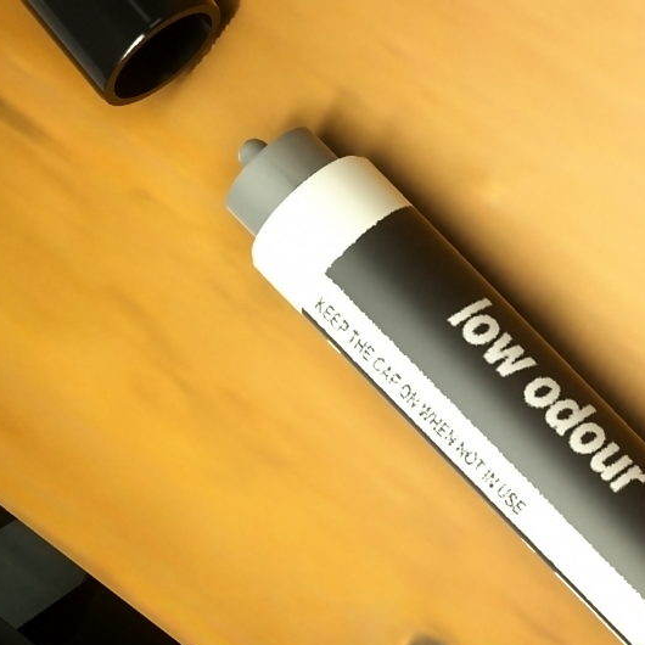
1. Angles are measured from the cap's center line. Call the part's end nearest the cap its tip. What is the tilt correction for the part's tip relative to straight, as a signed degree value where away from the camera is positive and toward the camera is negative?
-5°
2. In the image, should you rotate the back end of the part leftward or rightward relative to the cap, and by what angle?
Leftward, 3°
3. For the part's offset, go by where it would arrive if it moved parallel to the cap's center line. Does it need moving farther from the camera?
No.
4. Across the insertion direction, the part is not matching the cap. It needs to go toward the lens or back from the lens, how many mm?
Toward the lens, 1.7 mm.
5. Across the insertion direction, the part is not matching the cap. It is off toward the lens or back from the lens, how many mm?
Back from the lens, 1.7 mm.
